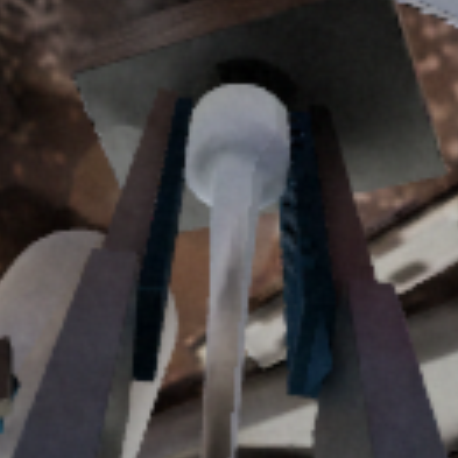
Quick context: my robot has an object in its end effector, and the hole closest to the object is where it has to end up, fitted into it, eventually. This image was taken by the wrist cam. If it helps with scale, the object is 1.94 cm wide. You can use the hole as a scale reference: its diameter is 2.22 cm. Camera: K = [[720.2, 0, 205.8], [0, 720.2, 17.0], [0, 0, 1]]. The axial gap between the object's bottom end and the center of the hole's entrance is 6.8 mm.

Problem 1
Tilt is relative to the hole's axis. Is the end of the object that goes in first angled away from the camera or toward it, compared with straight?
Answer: toward
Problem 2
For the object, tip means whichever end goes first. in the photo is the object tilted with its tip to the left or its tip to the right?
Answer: left
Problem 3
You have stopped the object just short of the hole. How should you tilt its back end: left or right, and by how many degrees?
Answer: Left, 7°
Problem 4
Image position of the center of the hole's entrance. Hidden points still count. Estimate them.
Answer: (247, 110)
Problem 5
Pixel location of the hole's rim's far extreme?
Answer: (232, 158)
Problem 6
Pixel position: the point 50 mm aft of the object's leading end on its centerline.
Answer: (226, 335)
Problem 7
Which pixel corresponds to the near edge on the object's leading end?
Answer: (254, 84)
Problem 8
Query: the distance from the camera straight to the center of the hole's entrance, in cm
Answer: 14.3 cm
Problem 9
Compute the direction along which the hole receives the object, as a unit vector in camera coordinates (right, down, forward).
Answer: [0.18, -0.31, 0.93]
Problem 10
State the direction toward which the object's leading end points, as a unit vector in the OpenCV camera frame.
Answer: [0.08, -0.37, 0.93]
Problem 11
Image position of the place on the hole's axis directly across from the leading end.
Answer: (242, 126)
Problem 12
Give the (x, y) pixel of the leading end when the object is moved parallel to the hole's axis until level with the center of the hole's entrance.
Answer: (245, 112)
